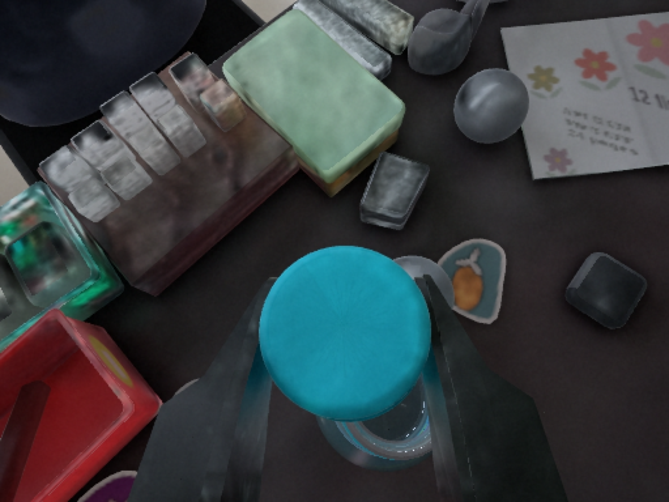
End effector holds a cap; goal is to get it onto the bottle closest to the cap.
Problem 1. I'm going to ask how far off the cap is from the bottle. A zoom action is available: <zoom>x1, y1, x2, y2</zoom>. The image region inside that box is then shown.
<zoom>200, 112, 590, 502</zoom>
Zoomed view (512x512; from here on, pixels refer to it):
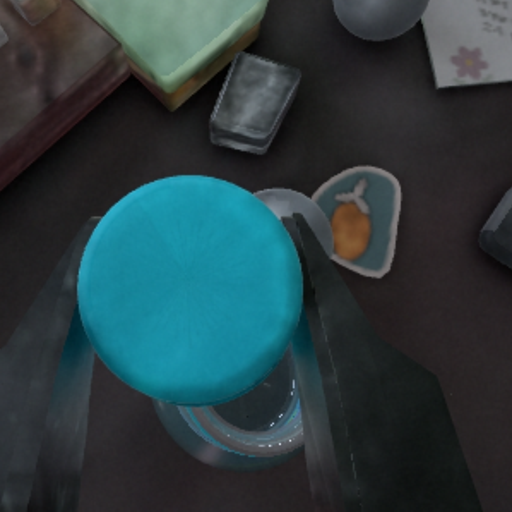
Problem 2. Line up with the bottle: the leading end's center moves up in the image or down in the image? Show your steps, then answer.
Leading end at (193, 296), bottle at (260, 372)
Gap along the axis ≈ 9.0 mm
Pushed straight on, it lands at (195, 302)
Its miss has a component of 70.1 px up in the image
Scale that way ≈ 6.15 px/mm
Offset = 70.1 / 6.15 = 11.4 mm
=> Down
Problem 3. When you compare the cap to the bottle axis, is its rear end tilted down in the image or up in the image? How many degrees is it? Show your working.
Leading end at (193, 296)
10 mm back along its center line: (190, 288)
If it were straight, that would be at (190, 288)
The difference has a component of 0.6 px up in the image
At about 7.18 px/mm, that's 0.6 / 7.18 = 0.1 mm
Its rear end leans asin(0.1 / 10) = 1° that way, so its leading end points down in the image
=> Up, 1 degree
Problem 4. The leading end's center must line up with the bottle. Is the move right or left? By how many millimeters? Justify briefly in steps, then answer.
Leading end at (193, 296), bottle at (260, 372)
Gap along the axis ≈ 9.0 mm
Pushed straight on, it lands at (195, 302)
Its miss has a component of 62.9 px left
Scale that way ≈ 5.94 px/mm
Offset = 62.9 / 5.94 = 10.6 mm
=> Right, 10.6 mm
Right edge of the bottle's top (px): (335, 372)
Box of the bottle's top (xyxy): [188, 298, 334, 453]
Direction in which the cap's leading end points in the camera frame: [0.07, 0.31, 0.95]
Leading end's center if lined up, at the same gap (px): (264, 373)
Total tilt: 0 degrees
